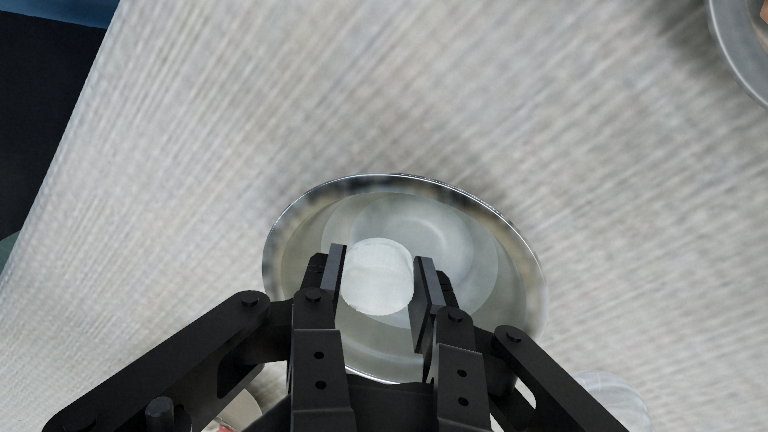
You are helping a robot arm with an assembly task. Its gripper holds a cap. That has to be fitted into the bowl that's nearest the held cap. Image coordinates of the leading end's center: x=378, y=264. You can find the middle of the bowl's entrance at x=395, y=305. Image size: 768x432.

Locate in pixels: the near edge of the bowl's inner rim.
x=430, y=196
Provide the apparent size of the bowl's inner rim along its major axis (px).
261
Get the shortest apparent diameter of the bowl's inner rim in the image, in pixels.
193
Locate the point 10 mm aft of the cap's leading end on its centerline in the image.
x=377, y=281
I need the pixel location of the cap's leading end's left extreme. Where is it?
x=343, y=259
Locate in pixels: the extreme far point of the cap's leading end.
x=371, y=288
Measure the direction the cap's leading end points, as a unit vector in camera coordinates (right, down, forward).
[0.03, -0.60, 0.80]
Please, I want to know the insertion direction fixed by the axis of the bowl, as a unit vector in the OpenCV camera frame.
[0.20, -0.50, 0.84]
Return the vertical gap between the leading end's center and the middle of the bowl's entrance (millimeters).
3.4
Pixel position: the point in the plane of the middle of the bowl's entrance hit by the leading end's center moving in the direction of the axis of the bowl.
x=379, y=260
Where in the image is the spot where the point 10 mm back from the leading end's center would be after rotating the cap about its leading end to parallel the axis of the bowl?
x=373, y=279
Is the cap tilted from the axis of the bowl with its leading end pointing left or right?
Left
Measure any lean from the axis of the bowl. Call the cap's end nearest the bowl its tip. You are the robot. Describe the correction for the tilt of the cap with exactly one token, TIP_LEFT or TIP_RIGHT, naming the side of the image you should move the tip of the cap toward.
TIP_RIGHT
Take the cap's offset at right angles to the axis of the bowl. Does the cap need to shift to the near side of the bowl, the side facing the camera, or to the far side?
far
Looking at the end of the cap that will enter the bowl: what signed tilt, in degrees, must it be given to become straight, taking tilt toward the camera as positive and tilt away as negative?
-3.8°
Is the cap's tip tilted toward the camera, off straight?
Yes.
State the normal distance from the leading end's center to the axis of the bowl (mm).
26.6
